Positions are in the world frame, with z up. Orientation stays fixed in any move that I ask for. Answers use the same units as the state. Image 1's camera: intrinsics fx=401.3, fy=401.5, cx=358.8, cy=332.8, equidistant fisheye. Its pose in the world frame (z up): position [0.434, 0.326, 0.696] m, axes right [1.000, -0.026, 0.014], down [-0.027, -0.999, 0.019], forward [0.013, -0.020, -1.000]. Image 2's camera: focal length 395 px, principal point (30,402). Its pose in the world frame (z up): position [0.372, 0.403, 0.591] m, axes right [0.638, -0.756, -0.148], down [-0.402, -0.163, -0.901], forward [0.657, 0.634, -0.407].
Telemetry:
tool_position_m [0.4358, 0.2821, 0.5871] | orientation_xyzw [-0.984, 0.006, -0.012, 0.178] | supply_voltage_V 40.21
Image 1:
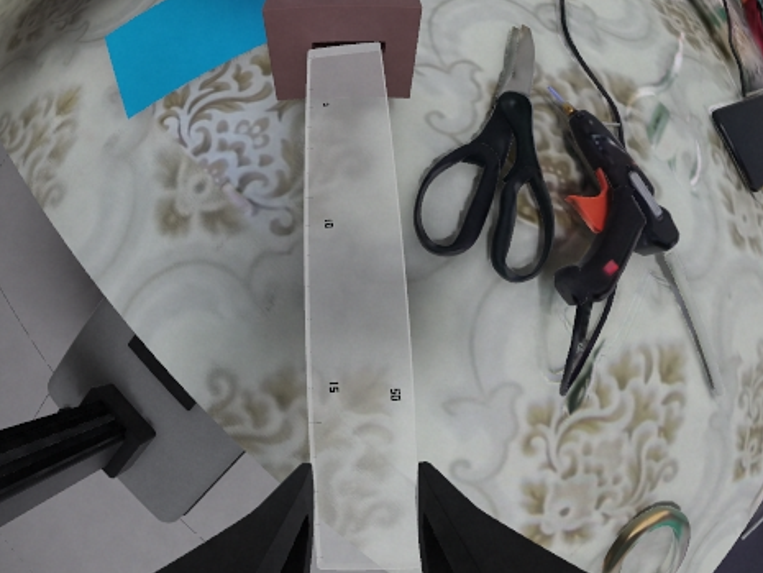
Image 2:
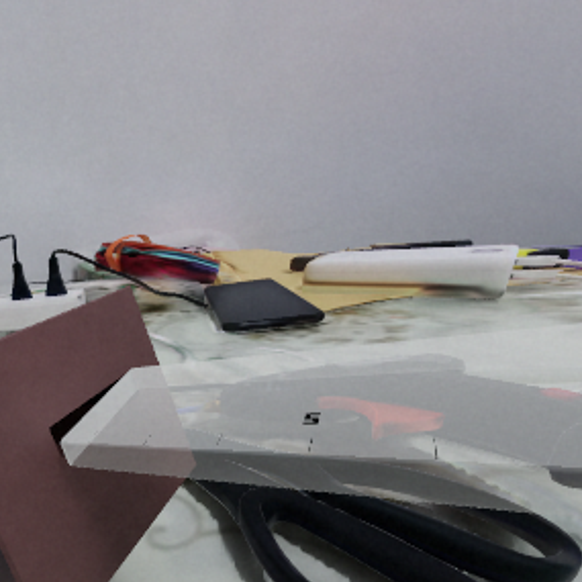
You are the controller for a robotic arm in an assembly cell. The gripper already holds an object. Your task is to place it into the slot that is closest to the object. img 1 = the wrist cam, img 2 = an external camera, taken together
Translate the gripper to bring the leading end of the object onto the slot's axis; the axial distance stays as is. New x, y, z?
[0.4377, 0.2821, 0.5872]

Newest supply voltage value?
40.21 V
